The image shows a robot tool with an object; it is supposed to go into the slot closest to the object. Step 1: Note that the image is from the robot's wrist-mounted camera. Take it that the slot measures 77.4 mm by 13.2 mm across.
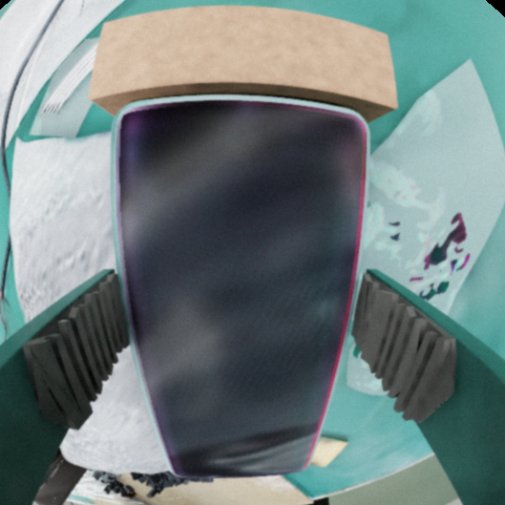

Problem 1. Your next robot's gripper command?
Tilt the object's rear end 3 degrees toward the camera, pivoting on its leading end. Move the object 21.3 mm away from the camera. Then slide it straight in.
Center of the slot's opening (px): (243, 100)
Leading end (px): (244, 99)
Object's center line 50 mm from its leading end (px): (240, 264)
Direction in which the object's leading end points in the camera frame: [0.02, -0.93, -0.36]
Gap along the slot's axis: 9.0 mm
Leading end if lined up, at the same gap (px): (243, 121)
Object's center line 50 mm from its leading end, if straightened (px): (241, 266)
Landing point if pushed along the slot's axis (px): (244, 74)
